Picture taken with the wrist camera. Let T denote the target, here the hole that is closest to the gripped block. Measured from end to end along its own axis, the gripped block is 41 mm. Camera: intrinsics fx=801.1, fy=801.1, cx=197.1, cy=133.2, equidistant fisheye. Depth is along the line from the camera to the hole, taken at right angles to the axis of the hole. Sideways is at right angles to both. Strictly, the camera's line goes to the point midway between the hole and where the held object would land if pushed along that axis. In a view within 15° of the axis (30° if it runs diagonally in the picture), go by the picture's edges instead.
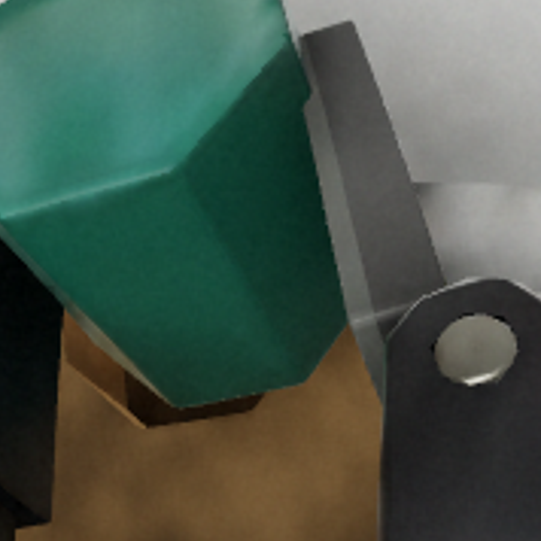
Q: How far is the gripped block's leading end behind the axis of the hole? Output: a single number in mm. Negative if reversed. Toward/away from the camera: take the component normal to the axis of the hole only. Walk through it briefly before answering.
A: Leading end at [222, 273], hole at [176, 297]
Gap along the axis ≈ 11.9 mm
Pushed straight in, it lands at [246, 309]
Its miss has a component of 51.5 px toward the viewer
Scale that way ≈ 5.87 px/mm
Offset = 51.5 / 5.87 = 8.8 mm
Answer: -8.8
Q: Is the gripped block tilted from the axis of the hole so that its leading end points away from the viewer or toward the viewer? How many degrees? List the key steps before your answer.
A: If it were straight, the gripped block would be seen about 32° from end-on
It's seen about 39° from end-on
Its back end leans 39 - 32 = 7° away from the viewer, so its leading end points toward the viewer
Answer: toward, 7°
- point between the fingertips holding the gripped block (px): [166, 150]
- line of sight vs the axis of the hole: 32°
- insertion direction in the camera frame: [0.31, 0.58, 0.75]
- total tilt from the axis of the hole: 7°
